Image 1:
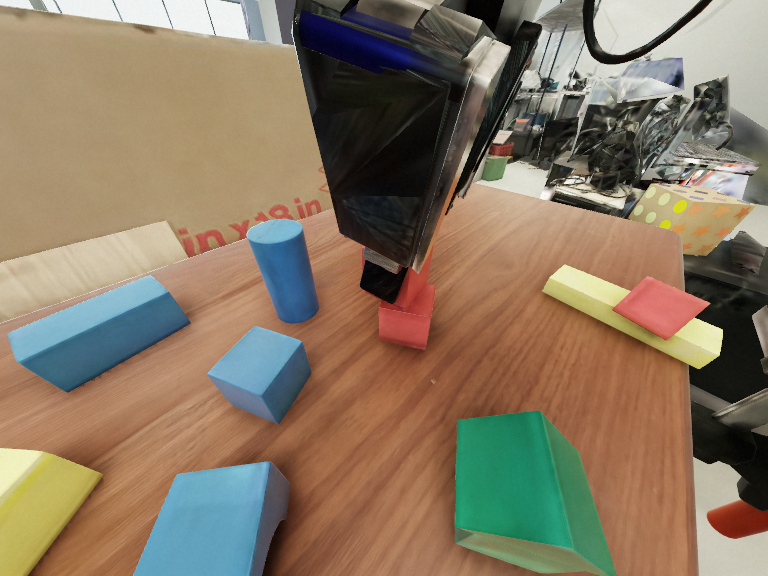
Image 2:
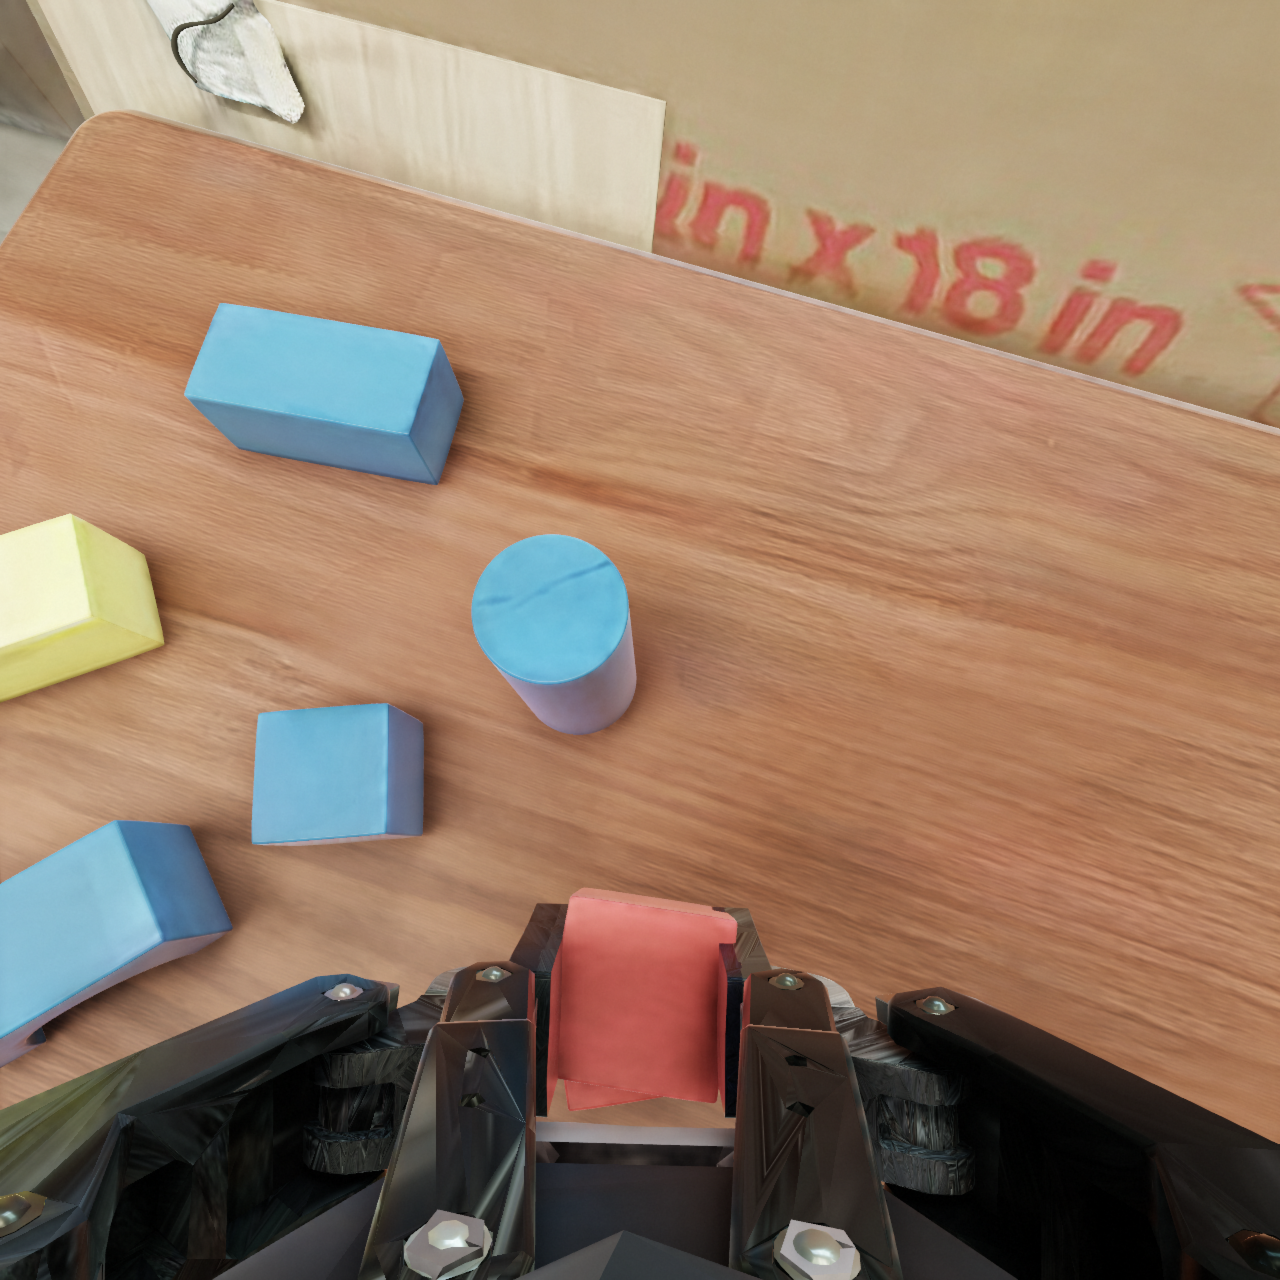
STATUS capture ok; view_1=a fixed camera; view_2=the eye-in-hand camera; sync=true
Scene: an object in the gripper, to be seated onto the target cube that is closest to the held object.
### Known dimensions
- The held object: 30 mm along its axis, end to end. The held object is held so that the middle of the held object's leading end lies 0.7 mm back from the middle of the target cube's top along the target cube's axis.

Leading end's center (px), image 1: [395, 287]
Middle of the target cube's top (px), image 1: [409, 295]
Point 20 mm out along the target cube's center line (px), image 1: [412, 267]
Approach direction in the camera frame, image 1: [-0.02, 0.77, 0.64]
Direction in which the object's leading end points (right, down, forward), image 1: [-0.05, 0.77, 0.64]
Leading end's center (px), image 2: [641, 970]
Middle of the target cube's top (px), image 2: [628, 1020]
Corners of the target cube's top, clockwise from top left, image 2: [547, 953], [687, 930], [713, 1090], [567, 1115]
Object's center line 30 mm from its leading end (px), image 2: [641, 1000]
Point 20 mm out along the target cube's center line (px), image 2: [625, 1042]
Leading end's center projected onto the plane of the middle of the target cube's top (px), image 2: [641, 969]
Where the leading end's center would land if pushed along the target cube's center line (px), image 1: [395, 288]

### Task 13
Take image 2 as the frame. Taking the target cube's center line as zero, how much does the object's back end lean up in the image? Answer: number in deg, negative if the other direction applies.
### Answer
-2

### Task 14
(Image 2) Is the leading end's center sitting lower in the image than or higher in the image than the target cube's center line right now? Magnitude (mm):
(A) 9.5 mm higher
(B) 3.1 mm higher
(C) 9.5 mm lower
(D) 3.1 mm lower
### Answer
A

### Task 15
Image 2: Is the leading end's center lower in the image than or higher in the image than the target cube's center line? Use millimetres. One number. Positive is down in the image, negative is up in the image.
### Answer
-9.5

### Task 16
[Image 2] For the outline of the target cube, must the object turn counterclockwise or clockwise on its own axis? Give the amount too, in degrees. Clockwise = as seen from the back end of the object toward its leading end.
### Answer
Counterclockwise, 18°

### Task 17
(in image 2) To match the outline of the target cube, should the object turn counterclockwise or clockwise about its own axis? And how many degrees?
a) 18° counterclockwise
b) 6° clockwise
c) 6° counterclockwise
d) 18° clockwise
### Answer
a
